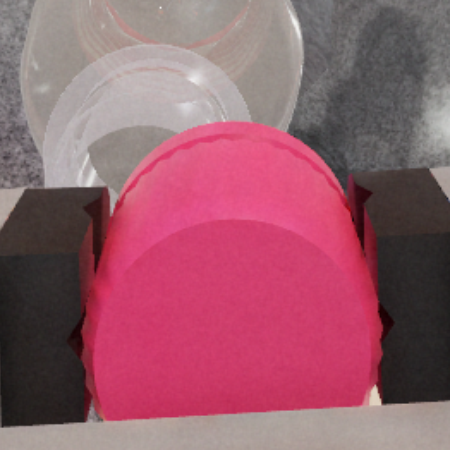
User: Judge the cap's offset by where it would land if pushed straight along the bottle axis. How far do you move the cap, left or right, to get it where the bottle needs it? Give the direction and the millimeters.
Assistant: 11.7 mm left

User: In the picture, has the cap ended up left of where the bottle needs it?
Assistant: No

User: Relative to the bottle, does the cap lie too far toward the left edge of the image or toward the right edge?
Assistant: It lies too far toward the right edge.

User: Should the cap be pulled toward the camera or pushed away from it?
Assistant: pulled

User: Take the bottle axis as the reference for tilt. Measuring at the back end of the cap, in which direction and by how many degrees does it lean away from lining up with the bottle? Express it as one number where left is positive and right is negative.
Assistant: +3°
